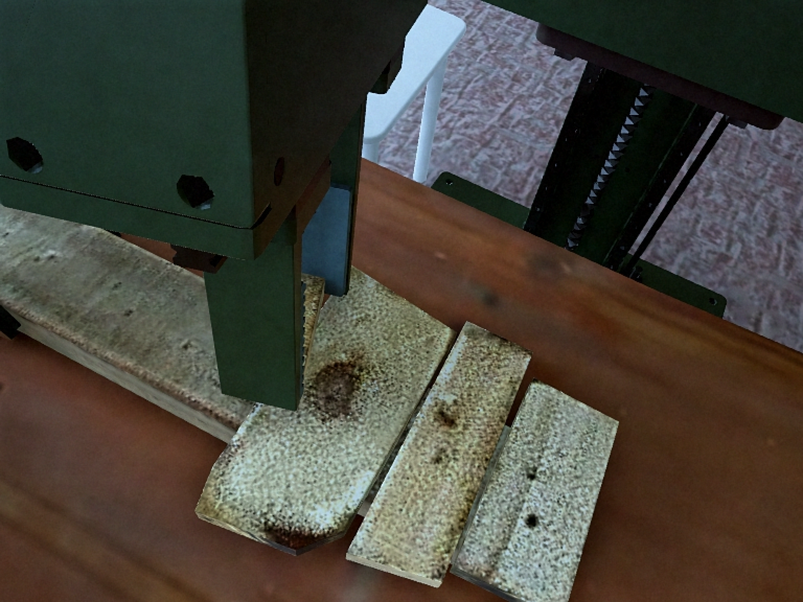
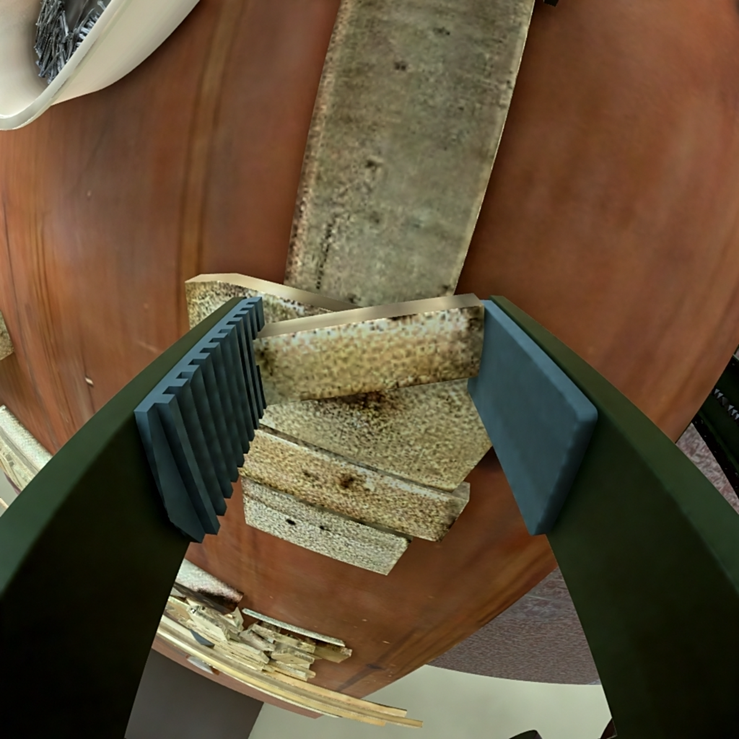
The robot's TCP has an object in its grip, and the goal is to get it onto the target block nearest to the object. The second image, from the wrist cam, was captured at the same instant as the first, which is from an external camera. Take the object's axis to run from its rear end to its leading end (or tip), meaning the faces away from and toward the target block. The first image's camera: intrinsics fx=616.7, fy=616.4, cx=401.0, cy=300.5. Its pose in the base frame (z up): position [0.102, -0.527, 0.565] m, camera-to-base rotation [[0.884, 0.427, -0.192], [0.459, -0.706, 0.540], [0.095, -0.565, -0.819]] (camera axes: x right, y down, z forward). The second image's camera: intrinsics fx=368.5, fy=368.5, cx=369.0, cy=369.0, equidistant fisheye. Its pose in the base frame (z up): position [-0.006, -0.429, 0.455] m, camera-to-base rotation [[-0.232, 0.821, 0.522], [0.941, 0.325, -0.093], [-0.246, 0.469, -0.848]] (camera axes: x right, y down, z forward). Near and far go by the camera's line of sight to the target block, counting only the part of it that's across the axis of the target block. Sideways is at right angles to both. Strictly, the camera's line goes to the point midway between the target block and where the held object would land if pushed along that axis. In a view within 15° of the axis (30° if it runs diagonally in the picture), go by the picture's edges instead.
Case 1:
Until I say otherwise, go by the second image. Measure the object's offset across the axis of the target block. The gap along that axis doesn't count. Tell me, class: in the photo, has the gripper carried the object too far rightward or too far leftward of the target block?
It has carried it too far rightward.
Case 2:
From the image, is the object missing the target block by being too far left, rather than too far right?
No
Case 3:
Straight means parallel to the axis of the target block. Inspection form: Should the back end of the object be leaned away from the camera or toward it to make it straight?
The back end should be leaned 8° away from the camera.
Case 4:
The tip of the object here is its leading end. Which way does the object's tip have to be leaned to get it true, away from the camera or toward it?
Toward
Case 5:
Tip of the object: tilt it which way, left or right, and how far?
13° to the right
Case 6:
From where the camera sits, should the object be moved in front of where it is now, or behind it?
behind
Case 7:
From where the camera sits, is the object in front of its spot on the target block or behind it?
in front
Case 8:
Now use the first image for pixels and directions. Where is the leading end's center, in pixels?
(290, 336)
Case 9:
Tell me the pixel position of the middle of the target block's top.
(336, 398)
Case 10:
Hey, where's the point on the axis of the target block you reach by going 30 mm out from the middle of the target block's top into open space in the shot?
(337, 355)
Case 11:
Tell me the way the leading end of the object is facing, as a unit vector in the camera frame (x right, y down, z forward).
[-0.14, 0.75, 0.64]
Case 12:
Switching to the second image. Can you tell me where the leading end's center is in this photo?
(367, 341)
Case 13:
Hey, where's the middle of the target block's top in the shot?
(331, 388)
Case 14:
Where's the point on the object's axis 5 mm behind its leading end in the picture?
(368, 350)
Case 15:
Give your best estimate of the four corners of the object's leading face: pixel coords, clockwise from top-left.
(255, 325), (472, 292), (475, 358), (274, 386)
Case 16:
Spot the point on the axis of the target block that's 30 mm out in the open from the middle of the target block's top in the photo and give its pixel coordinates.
(288, 456)
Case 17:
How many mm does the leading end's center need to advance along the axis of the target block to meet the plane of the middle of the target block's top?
10.4 mm
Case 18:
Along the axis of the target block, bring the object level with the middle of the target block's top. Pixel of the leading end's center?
(378, 324)
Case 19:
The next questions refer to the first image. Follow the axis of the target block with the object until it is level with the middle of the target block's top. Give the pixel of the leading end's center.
(291, 351)
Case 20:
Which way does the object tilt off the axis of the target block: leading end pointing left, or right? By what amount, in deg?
4° left
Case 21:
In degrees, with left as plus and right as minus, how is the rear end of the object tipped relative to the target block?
-4°
